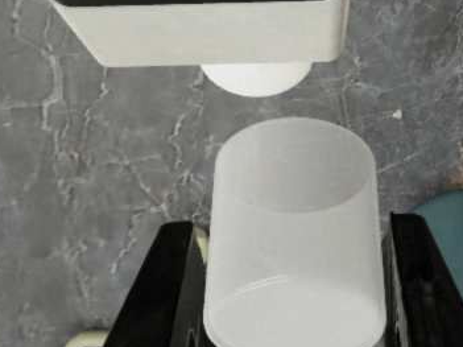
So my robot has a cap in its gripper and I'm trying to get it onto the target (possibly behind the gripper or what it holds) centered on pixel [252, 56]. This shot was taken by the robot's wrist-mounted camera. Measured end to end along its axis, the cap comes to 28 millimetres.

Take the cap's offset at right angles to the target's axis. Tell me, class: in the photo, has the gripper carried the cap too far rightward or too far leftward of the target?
It has carried it too far rightward.

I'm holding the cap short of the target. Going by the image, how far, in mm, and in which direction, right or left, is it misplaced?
8 mm, right

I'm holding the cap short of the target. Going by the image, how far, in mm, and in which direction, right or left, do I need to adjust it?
8 mm, left

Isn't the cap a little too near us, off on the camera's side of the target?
Yes

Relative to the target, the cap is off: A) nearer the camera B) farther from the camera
A

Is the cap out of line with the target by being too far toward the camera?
Yes

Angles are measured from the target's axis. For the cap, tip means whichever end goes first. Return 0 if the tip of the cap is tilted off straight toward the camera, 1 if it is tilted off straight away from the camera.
0

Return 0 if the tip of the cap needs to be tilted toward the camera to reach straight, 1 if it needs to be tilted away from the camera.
1

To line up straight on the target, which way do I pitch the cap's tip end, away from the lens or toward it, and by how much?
Away from the lens, 8°
